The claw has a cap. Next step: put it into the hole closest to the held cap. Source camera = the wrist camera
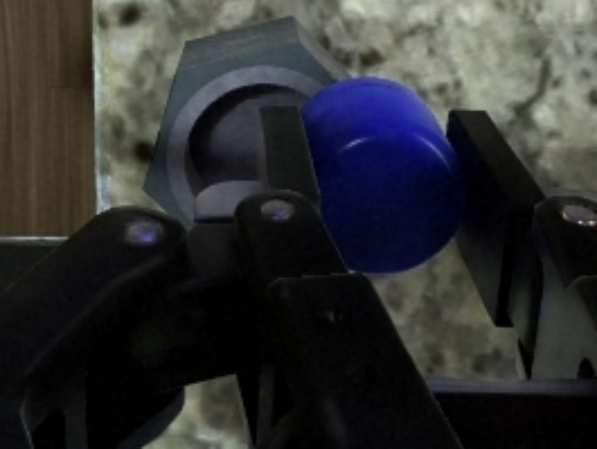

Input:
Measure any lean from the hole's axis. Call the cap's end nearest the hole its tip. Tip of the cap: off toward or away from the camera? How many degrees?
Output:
Toward, 7°
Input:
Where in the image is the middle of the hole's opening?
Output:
(264, 161)
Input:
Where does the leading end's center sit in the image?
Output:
(363, 149)
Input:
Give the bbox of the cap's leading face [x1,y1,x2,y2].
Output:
[285, 76, 440, 219]
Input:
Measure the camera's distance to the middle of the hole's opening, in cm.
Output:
18.0 cm
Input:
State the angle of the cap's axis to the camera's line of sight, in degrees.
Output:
27 deg
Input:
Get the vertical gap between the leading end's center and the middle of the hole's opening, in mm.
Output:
3.6 mm
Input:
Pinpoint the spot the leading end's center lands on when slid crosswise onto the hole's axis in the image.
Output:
(264, 167)
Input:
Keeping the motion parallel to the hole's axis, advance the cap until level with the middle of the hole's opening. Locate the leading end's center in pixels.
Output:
(360, 143)
